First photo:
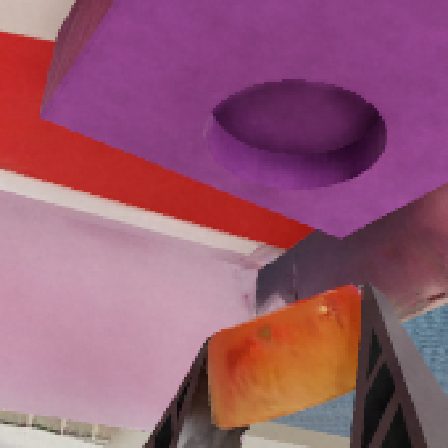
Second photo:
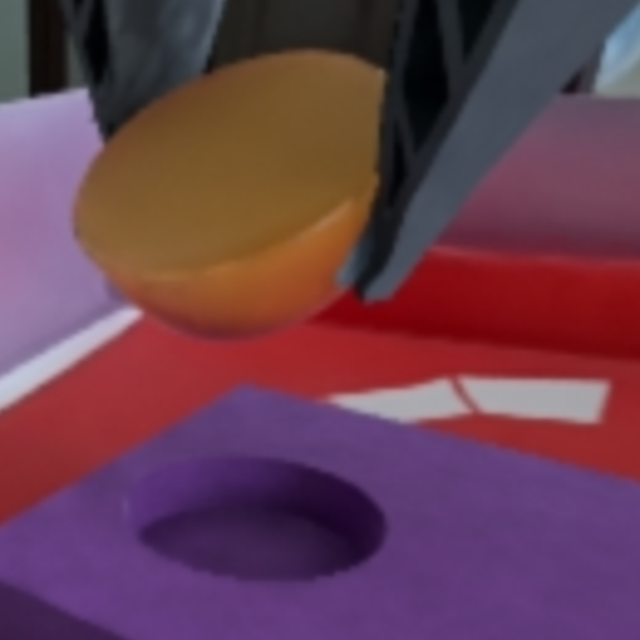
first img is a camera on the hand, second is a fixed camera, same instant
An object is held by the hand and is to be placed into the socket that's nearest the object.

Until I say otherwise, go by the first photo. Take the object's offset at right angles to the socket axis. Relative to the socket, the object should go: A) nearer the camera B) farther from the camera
A

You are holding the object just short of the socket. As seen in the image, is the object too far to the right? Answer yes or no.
No

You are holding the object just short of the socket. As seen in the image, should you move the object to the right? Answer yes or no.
Yes

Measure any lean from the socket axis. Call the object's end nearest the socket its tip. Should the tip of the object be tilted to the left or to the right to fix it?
The tip should be tilted to the right.

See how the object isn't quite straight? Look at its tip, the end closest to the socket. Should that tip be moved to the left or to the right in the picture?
Right

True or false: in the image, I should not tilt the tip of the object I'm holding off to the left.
True

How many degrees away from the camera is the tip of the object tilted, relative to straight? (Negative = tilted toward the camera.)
-23°

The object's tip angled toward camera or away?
toward

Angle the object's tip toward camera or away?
away
